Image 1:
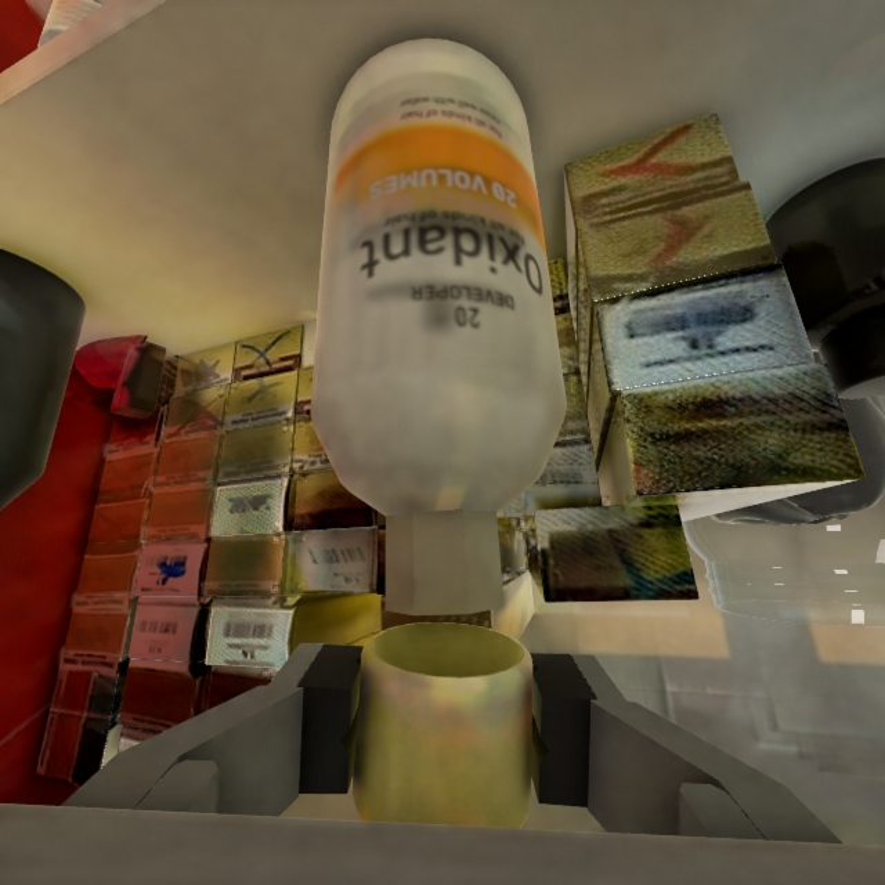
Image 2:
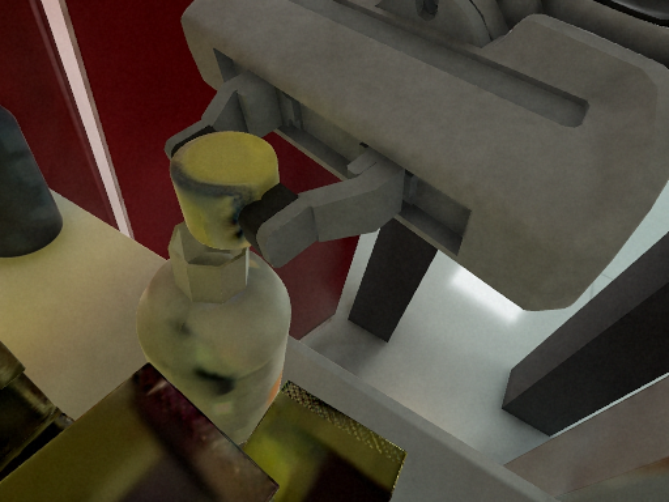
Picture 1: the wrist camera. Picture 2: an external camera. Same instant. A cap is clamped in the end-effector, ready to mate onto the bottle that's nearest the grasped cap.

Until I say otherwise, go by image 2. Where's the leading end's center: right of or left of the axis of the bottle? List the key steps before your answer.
Leading end at (235, 216), bottle at (210, 239)
Gap along the axis ≈ 5.9 mm
Pushed straight on, it lands at (236, 227)
Its miss has a component of 26.5 px right
Scale that way ≈ 2.83 px/mm
Offset = 26.5 / 2.83 = 9.4 mm
Answer: right
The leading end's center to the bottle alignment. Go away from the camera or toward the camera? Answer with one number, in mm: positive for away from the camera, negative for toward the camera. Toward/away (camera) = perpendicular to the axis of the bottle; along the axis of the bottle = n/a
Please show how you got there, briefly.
Image 2: leading end at (235, 216), bottle at (210, 239)
Image 1: leading end at (446, 644), bottle at (445, 605)
Let g be the gap along the axis, d the offset away from image 2's camera, and s the offset to the right in image 2
s ≈ 9.3 mm
In image 2 it looks 7.7 mm out along the axis: 0.68 g + 0.74 d - 0.03 s = 7.7
In image 1 it looks 7.3 mm out along the axis: 0.99 g + 0.06 d + 0.11 s = 7.3
Solving: g = 6.0 mm, d = 5.2 mm
Answer: -5.2
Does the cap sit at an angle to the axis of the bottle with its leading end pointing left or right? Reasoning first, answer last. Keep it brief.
Leading end at (235, 216)
20 mm back along its center line: (226, 171)
If it were straight, that would be at (234, 172)
The difference has a component of 8.2 px left
At about 3.18 px/mm, that's 8.2 / 3.18 = 2.6 mm
Its back end leans asin(2.6 / 20) = 7° that way, so its leading end points right
Answer: right
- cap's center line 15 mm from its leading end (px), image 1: (443, 727)
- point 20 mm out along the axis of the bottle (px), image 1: (449, 703)
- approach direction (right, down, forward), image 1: [-0.04, -0.96, 0.28]
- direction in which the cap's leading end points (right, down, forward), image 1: [0.04, -0.98, 0.18]
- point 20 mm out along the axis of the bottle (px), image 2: (206, 197)
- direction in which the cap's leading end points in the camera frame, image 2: [-0.04, 0.65, 0.76]
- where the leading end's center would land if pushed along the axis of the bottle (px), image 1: (445, 612)
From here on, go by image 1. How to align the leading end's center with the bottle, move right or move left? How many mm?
right, 0.1 mm
